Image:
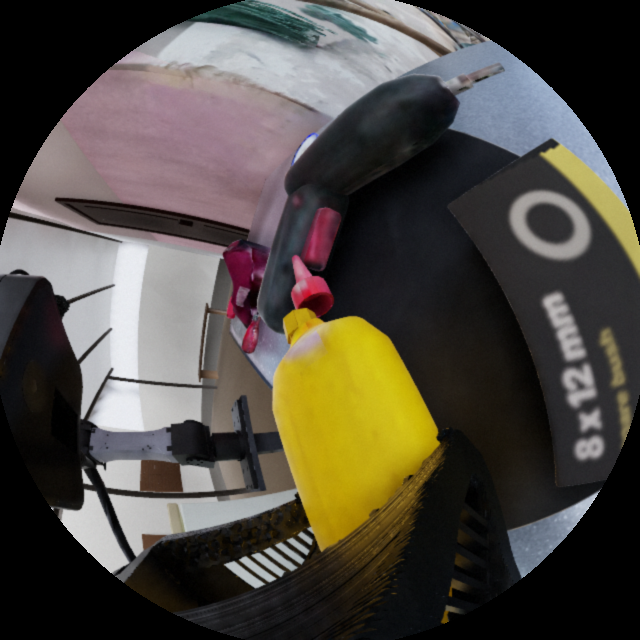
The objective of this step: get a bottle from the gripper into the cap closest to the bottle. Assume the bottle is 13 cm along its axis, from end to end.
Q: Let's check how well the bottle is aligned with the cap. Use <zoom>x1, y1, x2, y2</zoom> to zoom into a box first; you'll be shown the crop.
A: <zoom>200, 270, 380, 450</zoom>
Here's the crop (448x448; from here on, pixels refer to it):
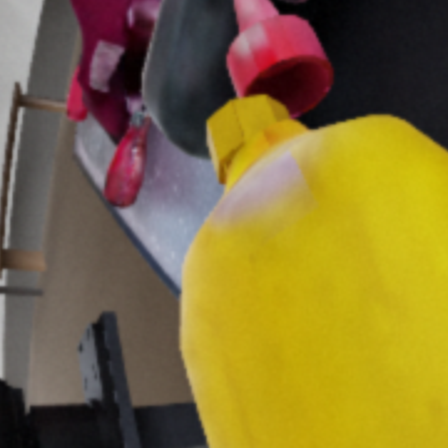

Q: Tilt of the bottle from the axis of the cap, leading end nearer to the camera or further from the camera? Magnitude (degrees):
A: Further, 5°

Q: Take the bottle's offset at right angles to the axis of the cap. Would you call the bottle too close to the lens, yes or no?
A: Yes

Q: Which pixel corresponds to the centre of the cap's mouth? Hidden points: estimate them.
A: (287,90)

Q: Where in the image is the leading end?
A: (246,124)

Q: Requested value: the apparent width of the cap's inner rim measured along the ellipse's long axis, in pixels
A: 86 px

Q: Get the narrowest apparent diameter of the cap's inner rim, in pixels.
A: 49 px

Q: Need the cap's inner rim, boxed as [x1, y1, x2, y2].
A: [246, 60, 328, 117]

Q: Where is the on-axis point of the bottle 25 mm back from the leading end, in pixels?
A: (289,246)

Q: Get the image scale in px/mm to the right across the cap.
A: 5.2

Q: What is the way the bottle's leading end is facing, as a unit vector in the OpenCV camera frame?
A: [-0.32, -0.75, 0.58]

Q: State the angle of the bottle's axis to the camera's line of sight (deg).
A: 52°

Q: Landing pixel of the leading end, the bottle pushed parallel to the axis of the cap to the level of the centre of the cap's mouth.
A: (235,92)
